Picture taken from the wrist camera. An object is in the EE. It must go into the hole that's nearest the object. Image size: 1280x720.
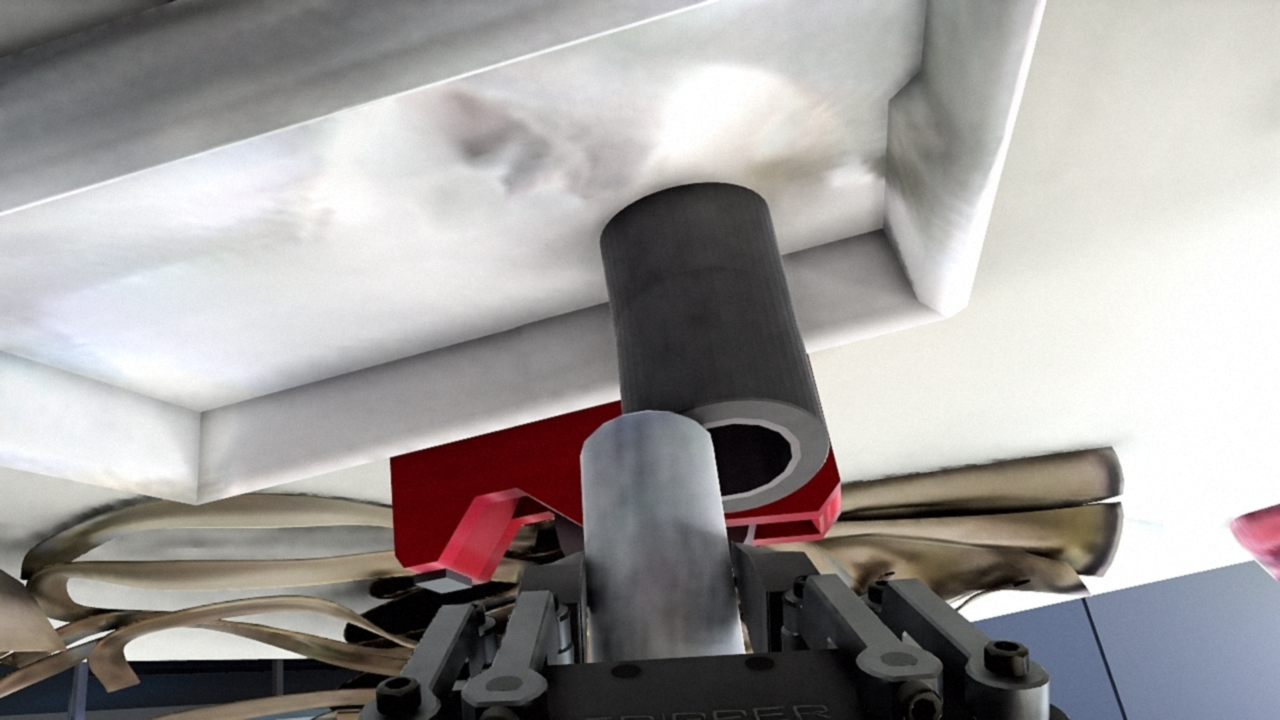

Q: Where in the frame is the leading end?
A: [646, 444]
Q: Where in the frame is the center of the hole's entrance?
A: [728, 461]
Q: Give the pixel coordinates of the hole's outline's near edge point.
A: [725, 424]
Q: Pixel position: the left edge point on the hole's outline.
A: [664, 470]
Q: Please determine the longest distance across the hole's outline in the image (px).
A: 128
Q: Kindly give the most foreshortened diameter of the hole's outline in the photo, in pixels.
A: 70
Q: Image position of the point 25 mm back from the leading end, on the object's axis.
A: [654, 526]
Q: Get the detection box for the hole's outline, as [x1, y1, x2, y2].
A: [664, 423, 792, 496]
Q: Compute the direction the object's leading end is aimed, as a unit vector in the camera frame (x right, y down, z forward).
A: [-0.08, -0.78, 0.62]
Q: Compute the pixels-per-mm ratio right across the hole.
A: 3.5
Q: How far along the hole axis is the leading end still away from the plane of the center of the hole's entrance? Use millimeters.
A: 2.3 mm
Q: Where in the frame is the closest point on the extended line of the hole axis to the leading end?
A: [729, 468]
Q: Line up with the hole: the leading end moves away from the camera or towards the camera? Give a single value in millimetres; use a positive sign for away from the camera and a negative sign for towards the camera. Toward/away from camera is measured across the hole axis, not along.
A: 17.6
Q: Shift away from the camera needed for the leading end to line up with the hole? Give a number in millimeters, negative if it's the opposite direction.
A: 17.6
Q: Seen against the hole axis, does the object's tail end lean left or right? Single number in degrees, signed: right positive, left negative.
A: 0
